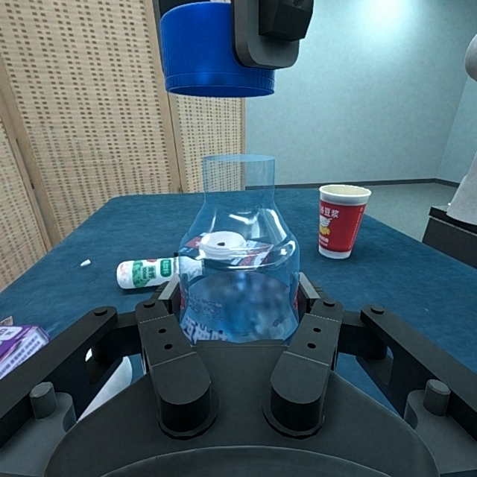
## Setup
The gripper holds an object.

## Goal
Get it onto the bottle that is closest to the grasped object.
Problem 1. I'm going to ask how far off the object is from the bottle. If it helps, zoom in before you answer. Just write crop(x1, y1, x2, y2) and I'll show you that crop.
crop(110, 0, 340, 230)
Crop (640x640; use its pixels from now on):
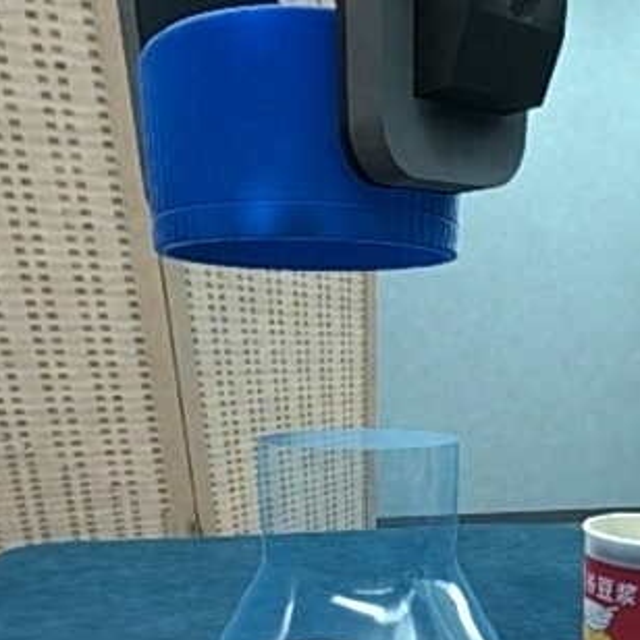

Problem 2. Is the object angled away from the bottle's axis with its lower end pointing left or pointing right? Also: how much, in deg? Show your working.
Lower end at [308, 258]
20 mm back along its center line: [305, 72]
If it were straight, that would be at [302, 73]
The difference has a component of 3.0 px right
At about 8.05 px/mm, that's 3.0 / 8.05 = 0.4 mm
Its rear end leans asin(0.4 / 20) = 1° that way, so its lower end points left
So: Left, 1°

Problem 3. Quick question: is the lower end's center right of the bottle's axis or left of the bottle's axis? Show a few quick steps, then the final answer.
Lower end at [308, 258], bottle at [358, 436]
Gap along the axis ≈ 24.6 mm
Pushed straight on, it lands at [314, 445]
Its miss has a component of 44.5 px left
Scale that way ≈ 6.3 px/mm
Offset = 44.5 / 6.3 = 7.1 mm
So: Left
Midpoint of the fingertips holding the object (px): [308, 156]
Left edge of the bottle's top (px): [256, 437]
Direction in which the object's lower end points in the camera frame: [-0.01, 0.91, 0.42]
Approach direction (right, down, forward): [0.01, 0.91, 0.41]
